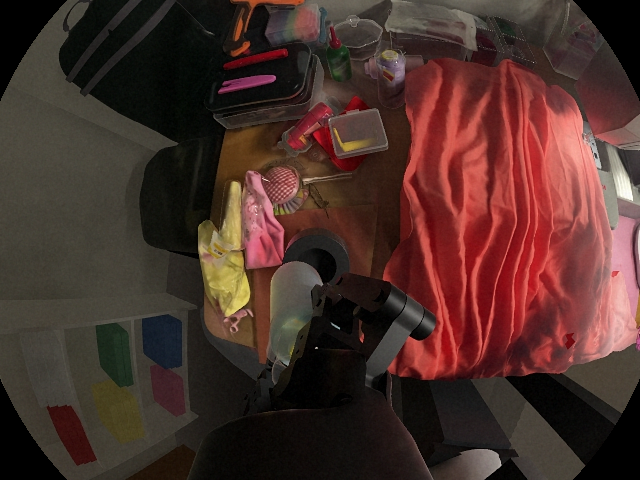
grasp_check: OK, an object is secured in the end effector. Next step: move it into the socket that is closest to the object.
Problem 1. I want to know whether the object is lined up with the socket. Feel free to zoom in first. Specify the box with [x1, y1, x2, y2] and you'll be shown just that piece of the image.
[200, 190, 380, 370]
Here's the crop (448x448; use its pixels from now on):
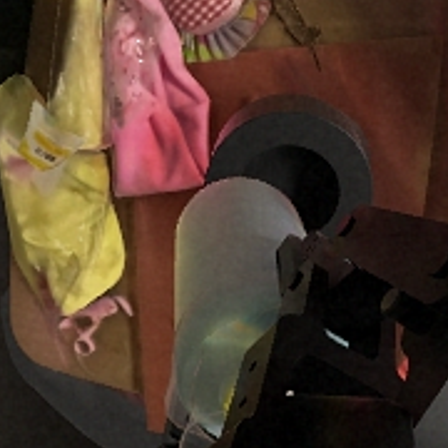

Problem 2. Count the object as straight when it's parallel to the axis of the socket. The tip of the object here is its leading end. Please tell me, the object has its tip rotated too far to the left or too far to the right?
Too far to the left.

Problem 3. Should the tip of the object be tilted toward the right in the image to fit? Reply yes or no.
yes

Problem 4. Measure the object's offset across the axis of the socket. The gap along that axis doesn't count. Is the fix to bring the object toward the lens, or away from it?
Away from the lens, 14.0 mm.

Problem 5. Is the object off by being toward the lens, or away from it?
Toward the lens, 14.0 mm.

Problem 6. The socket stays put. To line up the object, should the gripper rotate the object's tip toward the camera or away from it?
Rotate the tip 5° toward the camera.

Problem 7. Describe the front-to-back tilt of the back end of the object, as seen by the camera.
Leaning toward the camera

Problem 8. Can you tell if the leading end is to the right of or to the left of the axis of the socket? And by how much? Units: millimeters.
23.0 mm left

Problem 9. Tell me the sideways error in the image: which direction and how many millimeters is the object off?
Left, 23.0 mm
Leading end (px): (238, 233)
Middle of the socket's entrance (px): (288, 193)
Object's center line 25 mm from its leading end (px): (243, 258)
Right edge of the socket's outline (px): (339, 197)
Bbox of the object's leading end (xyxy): [178, 176, 297, 286]
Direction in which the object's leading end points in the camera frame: [-0.17, -0.21, 0.96]

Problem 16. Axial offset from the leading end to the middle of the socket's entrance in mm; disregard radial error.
Hard to tell at this size: roughly 68 to 103 mm. A closer look would help.
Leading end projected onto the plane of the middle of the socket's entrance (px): (249, 167)
